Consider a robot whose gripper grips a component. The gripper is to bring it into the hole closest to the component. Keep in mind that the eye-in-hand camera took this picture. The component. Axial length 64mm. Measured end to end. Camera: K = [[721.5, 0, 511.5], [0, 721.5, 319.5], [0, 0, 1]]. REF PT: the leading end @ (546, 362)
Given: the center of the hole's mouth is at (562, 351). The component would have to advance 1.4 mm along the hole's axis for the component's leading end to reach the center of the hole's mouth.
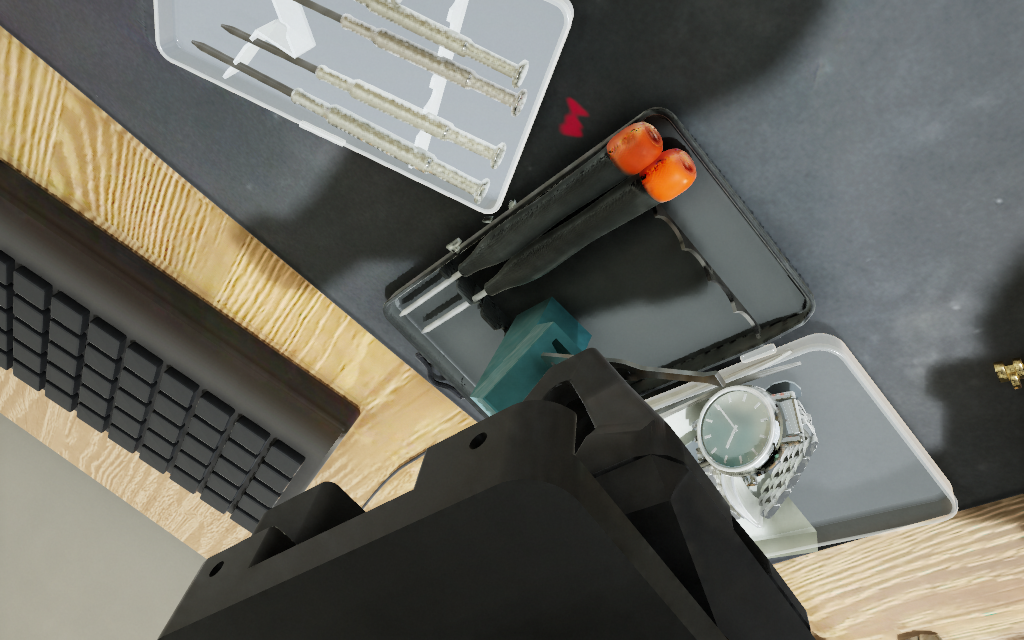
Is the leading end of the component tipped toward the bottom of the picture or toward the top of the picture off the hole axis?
up

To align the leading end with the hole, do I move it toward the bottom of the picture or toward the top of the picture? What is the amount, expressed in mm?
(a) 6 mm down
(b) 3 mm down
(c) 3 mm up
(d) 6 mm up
c

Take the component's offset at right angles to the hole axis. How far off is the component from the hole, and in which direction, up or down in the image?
3 mm down

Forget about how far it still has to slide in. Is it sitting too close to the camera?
Yes

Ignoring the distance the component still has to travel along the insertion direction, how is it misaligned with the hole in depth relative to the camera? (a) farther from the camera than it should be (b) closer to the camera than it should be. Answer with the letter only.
b

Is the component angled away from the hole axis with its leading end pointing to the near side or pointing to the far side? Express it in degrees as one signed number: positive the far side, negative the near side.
-14
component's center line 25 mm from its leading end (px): (602, 367)
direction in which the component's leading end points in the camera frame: [-0.52, -0.01, 0.85]
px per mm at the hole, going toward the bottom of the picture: 3.5
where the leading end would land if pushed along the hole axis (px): (545, 362)
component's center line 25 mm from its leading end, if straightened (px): (581, 361)
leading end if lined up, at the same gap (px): (564, 351)
